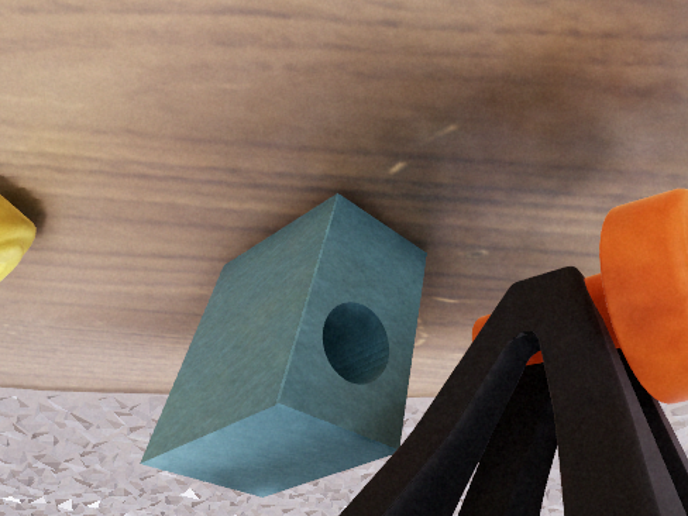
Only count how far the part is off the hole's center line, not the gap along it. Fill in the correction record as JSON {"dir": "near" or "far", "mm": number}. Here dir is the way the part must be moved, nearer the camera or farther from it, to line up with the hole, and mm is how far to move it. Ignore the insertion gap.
{"dir": "near", "mm": 1.1}

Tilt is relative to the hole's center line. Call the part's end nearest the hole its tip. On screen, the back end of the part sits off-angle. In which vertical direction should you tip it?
Up

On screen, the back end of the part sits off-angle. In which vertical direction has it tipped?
Down

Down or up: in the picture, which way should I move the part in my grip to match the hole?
up

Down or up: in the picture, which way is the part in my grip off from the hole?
down
